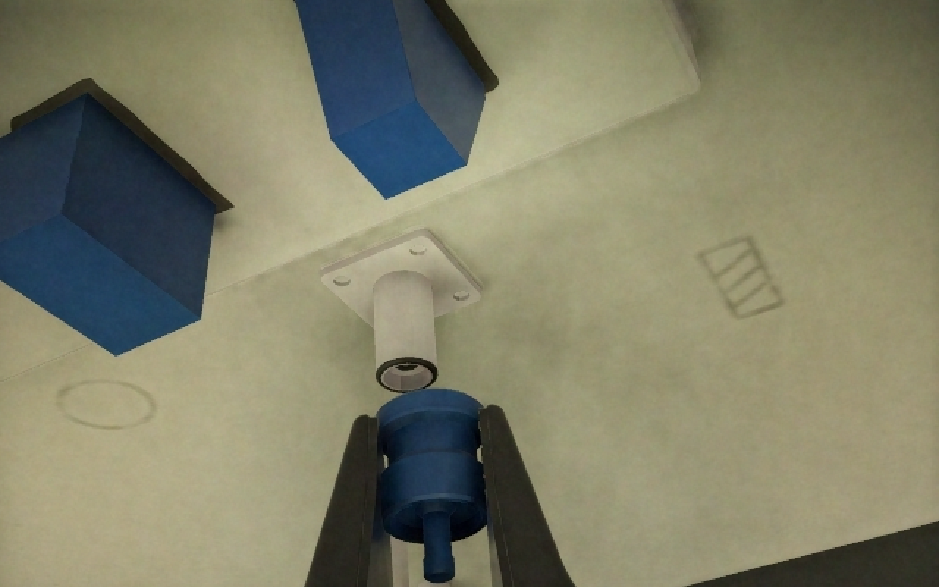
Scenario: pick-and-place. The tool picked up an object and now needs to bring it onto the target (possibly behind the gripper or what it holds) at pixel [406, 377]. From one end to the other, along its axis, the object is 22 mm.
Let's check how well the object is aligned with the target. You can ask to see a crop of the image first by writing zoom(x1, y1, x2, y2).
zoom(220, 277, 530, 587)
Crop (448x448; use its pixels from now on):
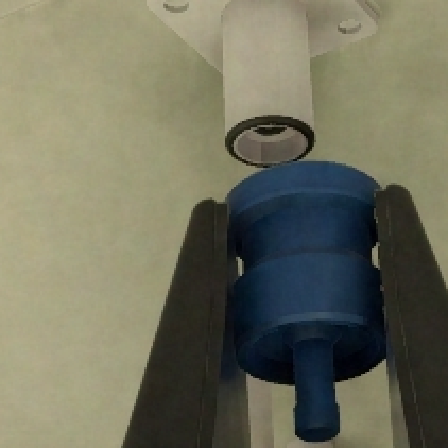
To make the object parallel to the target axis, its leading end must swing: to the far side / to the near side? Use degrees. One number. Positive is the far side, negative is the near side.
-1
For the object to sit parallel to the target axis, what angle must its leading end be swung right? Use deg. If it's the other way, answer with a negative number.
0
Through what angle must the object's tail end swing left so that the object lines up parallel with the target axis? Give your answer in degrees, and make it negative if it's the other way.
0
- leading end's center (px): (303, 201)
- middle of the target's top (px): (270, 145)
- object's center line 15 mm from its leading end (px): (313, 353)
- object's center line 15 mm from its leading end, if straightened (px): (312, 354)
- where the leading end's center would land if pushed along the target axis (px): (299, 141)
